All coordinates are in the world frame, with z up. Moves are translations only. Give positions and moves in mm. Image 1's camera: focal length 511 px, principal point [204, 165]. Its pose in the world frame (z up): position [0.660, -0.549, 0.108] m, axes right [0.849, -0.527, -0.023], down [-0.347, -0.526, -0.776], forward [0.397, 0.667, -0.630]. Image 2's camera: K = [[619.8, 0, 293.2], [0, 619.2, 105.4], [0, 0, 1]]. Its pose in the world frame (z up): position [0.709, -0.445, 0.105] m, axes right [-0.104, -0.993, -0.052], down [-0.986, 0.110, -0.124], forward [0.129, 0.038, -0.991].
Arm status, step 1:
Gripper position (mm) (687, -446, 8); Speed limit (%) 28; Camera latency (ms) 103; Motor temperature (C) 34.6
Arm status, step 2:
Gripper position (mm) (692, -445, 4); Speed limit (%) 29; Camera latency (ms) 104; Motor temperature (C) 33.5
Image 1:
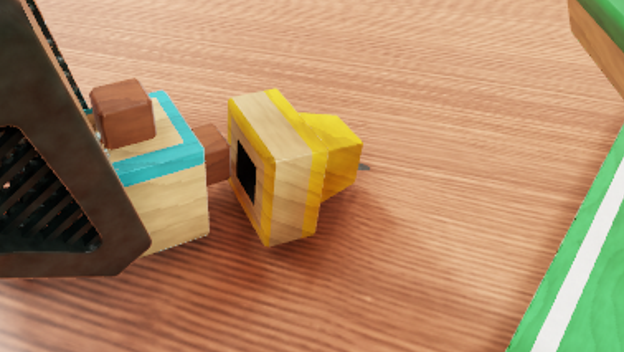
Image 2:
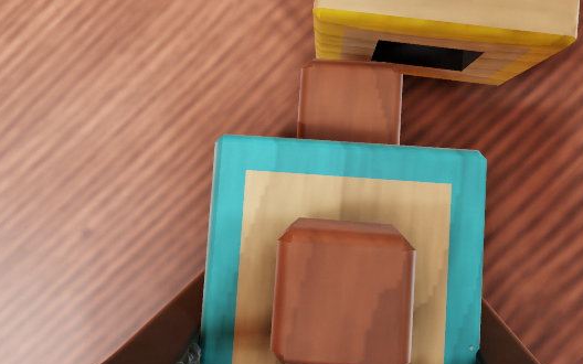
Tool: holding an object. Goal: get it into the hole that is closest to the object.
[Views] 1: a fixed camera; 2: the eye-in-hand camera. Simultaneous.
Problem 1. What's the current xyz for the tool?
(692, -445, 4)
